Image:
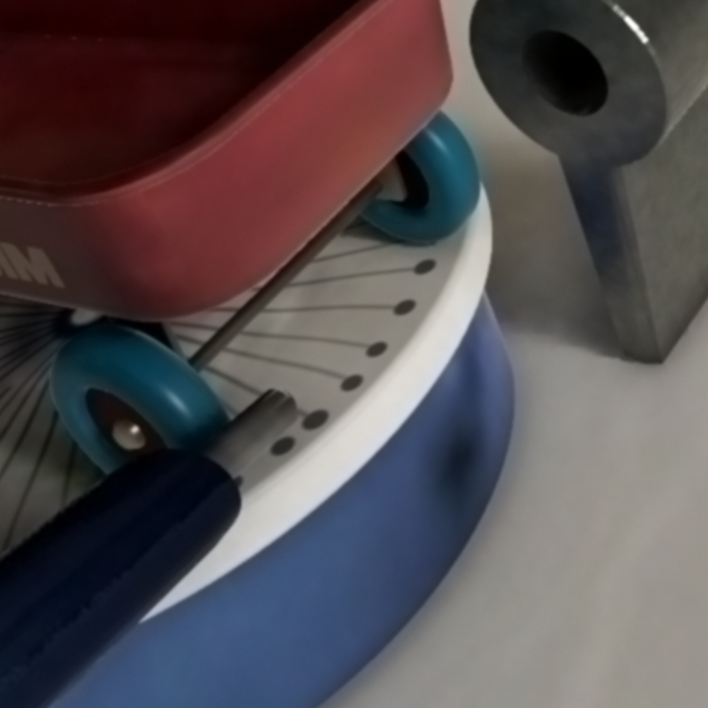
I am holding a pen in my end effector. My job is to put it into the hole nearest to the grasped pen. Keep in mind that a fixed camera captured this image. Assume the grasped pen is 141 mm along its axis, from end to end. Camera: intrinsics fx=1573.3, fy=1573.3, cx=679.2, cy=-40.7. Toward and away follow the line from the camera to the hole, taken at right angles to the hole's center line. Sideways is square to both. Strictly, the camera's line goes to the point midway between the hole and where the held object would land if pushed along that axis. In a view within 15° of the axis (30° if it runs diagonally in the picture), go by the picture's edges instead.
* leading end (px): [288, 400]
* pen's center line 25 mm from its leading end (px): [76, 585]
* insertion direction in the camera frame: [0.47, -0.50, 0.73]
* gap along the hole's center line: 54.3 mm
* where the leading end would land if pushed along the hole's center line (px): [585, 77]

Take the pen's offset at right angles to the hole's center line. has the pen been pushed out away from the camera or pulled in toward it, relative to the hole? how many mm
pulled in toward the camera, 2.0 mm

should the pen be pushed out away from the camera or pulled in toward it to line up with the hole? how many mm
pushed out away from the camera, 2.0 mm

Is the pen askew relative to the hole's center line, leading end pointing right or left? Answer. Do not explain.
right

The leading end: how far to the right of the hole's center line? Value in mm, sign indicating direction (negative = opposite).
2.1

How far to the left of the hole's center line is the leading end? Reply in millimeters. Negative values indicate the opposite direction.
-2.1

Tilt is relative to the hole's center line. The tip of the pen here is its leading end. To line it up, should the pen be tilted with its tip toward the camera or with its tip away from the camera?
Tilt it 5° with its tip toward the camera.

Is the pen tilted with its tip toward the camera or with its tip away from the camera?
It's tilted 5° with its tip away from the camera.
